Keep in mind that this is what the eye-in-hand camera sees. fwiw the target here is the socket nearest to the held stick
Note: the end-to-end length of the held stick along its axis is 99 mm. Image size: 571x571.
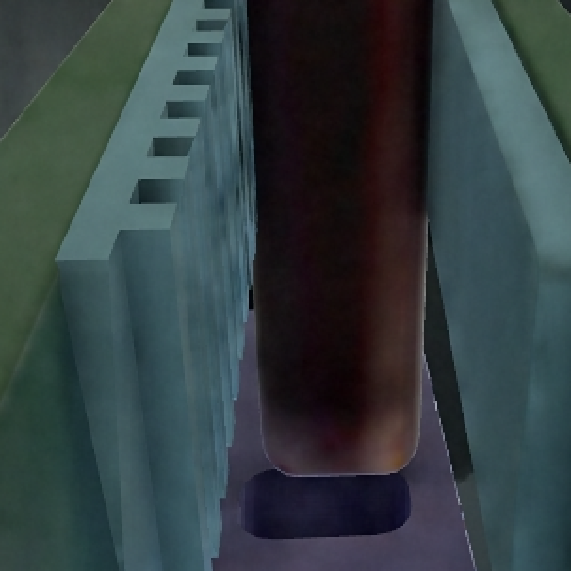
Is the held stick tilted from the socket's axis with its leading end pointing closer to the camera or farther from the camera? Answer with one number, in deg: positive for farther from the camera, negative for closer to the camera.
15

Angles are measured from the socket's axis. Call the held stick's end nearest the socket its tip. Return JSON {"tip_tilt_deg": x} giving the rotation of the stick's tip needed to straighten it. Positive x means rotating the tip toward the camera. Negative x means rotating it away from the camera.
{"tip_tilt_deg": 15}

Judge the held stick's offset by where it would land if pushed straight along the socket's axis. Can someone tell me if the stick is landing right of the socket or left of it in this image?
It's landing right of it.

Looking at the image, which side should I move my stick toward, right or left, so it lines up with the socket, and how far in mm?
Left, 1.8 mm

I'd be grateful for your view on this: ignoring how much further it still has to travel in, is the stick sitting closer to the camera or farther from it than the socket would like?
farther

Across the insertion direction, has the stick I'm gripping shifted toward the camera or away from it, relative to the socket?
It has shifted away from the camera.
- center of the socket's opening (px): (324, 499)
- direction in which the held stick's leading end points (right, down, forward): [-0.01, 0.91, 0.41]
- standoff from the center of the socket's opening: 2.0 mm
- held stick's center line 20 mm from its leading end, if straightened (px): (340, 270)
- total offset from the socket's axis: 5.4 mm
